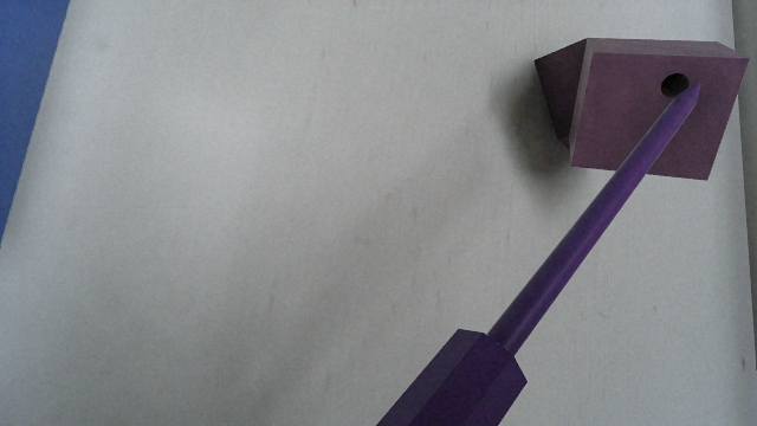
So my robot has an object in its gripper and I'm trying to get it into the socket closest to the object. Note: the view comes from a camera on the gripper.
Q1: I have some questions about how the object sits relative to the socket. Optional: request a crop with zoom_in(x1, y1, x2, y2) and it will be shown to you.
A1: zoom_in(597, 0, 757, 160)
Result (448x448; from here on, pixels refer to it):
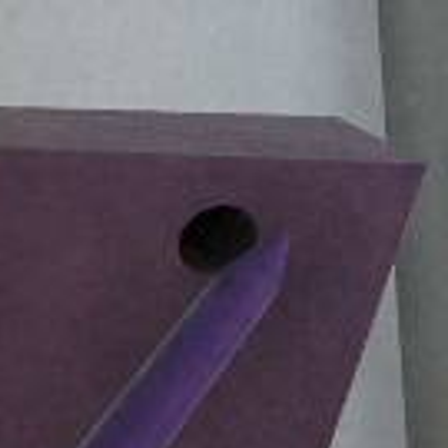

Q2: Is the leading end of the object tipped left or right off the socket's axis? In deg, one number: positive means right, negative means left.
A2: 23

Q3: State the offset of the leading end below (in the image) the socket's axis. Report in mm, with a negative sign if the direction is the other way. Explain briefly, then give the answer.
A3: Leading end at (281, 237), socket at (217, 240)
Gap along the axis ≈ 12.4 mm
Pushed straight in, it lands at (255, 215)
Its miss has a component of 28.1 px toward the top of the picture
Scale that way ≈ 8.82 px/mm
Offset = 28.1 / 8.82 = 3.2 mm
Answer: -3.2

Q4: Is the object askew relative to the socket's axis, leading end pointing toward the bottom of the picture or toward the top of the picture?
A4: up

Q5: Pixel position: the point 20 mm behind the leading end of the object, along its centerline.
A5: (223, 314)

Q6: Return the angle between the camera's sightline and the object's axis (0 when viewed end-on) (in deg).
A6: 25

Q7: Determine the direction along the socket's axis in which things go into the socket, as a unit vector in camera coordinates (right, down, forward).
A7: [0.32, -0.45, 0.84]

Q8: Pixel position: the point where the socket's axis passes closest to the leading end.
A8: (240, 264)
